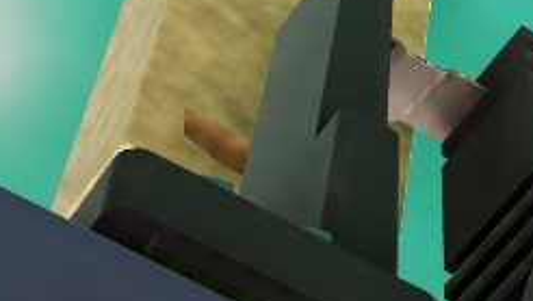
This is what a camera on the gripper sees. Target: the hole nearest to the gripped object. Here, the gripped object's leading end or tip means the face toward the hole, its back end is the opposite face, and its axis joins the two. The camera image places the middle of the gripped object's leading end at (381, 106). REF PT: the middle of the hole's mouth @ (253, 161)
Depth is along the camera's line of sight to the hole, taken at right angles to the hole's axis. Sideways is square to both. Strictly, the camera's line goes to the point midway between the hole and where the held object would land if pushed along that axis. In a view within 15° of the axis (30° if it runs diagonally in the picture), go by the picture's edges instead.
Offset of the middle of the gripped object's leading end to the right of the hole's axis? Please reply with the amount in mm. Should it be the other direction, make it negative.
+6

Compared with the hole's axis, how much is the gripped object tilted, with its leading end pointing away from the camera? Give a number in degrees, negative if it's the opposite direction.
0

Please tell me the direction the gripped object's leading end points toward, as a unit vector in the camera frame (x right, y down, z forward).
[-0.49, 0.64, 0.59]

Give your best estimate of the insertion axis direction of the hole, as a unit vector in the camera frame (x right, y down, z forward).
[-0.50, 0.64, 0.59]

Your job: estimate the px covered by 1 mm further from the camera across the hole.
6.1

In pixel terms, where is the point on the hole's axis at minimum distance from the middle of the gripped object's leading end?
(329, 78)

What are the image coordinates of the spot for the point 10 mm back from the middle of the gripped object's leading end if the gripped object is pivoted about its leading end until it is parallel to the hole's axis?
(430, 56)

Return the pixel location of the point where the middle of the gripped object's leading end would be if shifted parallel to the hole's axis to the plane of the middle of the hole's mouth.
(302, 187)
